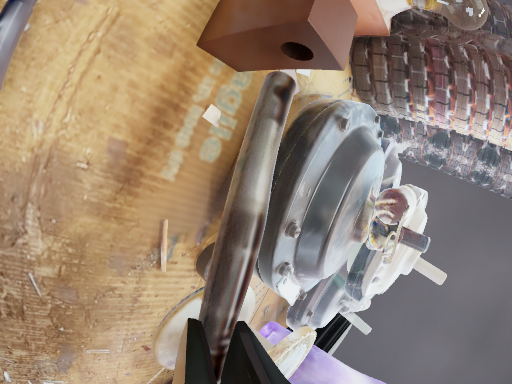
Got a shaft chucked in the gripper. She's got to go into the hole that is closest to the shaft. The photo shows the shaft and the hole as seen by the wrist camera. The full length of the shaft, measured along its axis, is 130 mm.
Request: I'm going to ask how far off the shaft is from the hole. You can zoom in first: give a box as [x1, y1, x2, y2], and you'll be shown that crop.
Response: [140, 20, 380, 260]
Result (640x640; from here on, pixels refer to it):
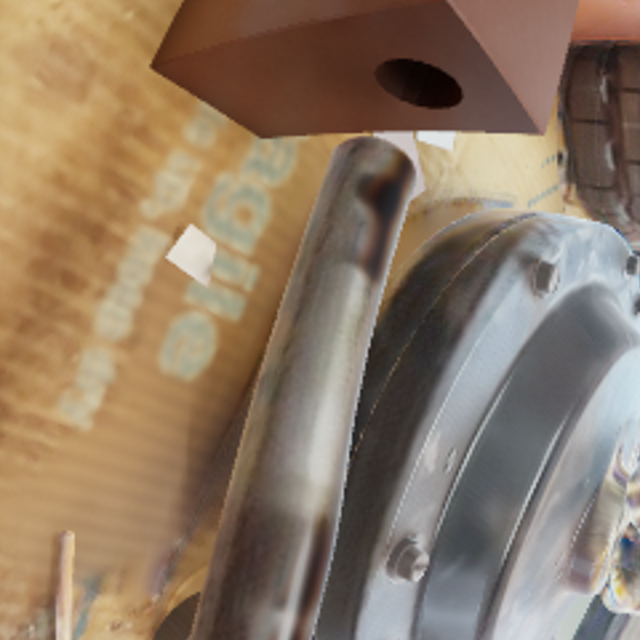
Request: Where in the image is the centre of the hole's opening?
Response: (418, 84)
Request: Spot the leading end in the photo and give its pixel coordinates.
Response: (375, 155)
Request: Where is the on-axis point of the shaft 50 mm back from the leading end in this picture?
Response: (299, 455)
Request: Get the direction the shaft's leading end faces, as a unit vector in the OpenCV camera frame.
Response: [0.24, -0.96, 0.18]
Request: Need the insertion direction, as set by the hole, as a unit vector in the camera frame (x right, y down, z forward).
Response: [0.33, -0.94, -0.10]
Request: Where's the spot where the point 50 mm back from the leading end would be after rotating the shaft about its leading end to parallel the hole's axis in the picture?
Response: (272, 450)
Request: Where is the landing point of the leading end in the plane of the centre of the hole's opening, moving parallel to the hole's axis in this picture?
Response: (404, 78)
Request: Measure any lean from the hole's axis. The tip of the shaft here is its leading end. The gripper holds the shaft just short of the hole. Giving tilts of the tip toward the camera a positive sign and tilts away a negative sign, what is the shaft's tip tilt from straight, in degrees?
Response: -16°
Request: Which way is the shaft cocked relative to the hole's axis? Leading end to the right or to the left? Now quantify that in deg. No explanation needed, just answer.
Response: Left, 4°
